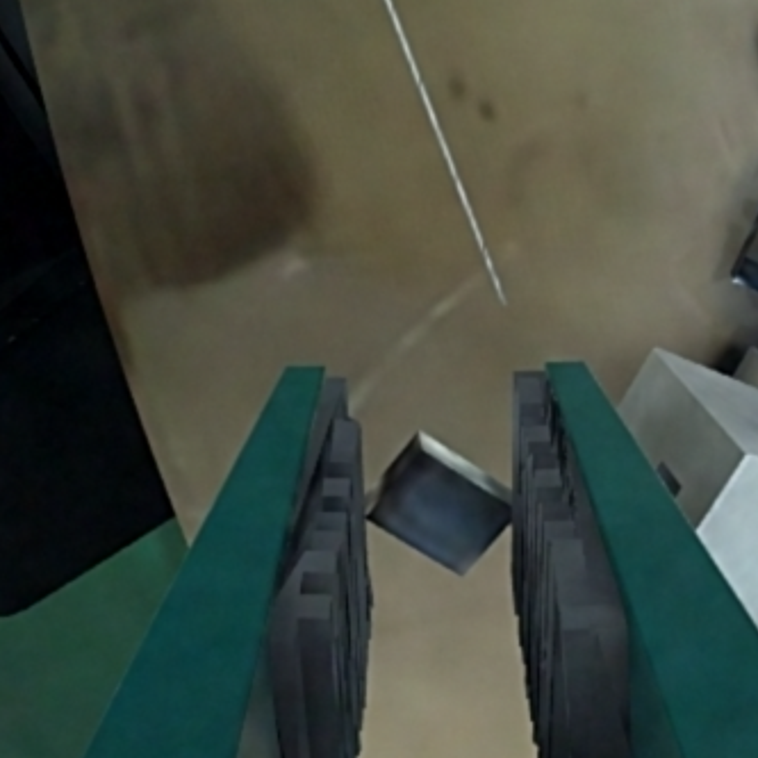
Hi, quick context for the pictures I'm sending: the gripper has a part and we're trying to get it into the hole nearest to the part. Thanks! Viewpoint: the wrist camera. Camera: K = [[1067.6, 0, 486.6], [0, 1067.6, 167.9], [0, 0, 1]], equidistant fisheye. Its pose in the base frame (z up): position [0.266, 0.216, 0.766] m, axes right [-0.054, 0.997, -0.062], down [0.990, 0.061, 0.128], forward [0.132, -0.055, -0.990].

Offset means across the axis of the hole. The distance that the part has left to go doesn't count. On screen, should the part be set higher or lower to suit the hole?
higher

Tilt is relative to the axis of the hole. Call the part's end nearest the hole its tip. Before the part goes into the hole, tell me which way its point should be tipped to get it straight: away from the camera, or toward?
Away

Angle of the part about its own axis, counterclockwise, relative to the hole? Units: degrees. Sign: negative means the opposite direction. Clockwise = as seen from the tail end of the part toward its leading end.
+0.9

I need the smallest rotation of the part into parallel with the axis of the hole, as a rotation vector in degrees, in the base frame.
[-7, 7, 10]

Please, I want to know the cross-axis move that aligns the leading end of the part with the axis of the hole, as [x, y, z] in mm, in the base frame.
[-6.8, 2.0, -2.9]

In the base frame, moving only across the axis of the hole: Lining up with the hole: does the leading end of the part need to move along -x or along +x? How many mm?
-x, 7 mm

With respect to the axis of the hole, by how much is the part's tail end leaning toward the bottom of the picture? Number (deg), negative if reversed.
-13.4

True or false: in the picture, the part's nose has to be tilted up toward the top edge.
True

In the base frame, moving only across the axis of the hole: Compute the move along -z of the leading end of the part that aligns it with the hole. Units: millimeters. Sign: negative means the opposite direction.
+3

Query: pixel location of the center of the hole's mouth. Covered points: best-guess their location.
[646, 512]

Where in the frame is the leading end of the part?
[488, 534]

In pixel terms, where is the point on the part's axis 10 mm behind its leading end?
[414, 488]

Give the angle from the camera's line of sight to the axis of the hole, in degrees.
54.6°

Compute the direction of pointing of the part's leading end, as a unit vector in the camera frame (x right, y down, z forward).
[0.78, 0.59, 0.22]

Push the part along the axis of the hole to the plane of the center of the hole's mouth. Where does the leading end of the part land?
[625, 573]

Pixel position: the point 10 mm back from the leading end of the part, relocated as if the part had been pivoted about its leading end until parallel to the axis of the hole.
[407, 509]
